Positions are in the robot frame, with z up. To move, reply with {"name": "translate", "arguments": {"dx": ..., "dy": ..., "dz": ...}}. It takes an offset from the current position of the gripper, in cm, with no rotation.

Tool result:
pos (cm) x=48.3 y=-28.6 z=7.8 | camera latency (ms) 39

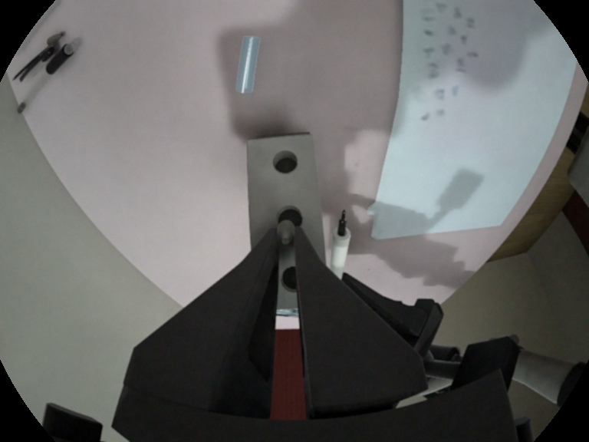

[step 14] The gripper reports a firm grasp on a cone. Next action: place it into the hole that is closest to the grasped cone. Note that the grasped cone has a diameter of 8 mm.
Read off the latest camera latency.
39 ms
